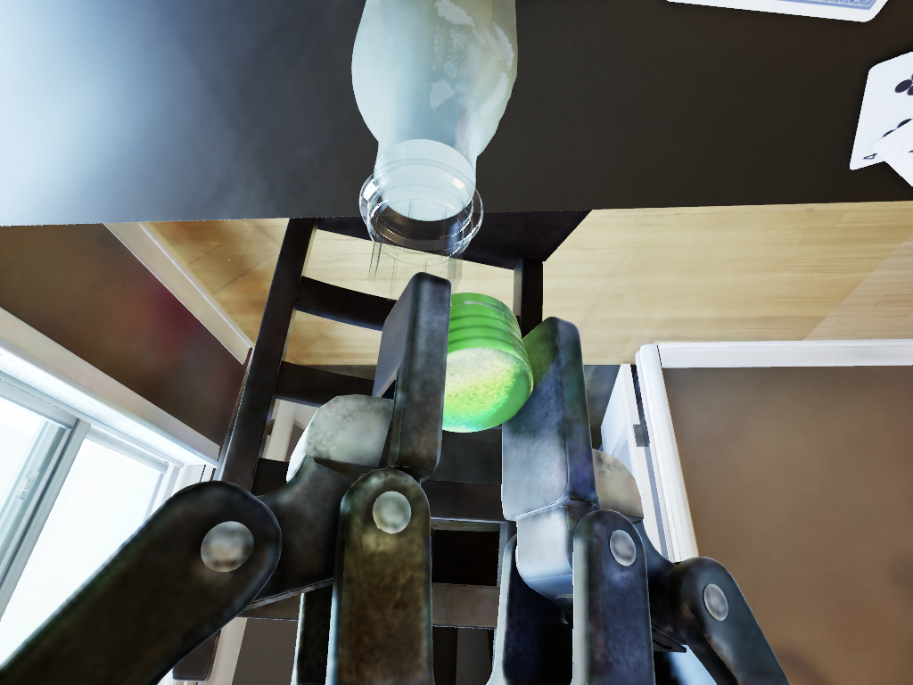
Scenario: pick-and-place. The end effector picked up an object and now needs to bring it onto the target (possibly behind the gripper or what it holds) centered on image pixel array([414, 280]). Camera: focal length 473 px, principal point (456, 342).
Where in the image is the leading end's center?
(462, 337)
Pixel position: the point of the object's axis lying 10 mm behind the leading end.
(467, 368)
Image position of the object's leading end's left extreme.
(404, 338)
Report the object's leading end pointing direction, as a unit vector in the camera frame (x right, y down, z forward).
[-0.11, -0.67, 0.74]
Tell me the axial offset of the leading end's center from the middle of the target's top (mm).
7.8
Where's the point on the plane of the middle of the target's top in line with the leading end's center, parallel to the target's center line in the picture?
(463, 309)
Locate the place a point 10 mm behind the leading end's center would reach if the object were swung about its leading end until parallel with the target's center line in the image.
(460, 377)
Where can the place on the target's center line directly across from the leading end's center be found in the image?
(410, 310)
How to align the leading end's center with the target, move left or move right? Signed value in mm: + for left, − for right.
11.5
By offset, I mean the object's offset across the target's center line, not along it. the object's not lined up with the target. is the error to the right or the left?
to the right
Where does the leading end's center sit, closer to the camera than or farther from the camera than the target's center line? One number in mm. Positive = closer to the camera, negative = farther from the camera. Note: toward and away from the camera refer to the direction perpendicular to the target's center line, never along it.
-9.4
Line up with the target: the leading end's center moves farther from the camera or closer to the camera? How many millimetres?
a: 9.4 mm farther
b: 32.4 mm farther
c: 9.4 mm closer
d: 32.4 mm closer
c
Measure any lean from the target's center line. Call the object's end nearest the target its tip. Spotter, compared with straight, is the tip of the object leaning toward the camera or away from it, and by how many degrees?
Away from the camera, 18°
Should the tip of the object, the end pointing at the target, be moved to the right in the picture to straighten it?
Yes
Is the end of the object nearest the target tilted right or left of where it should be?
left
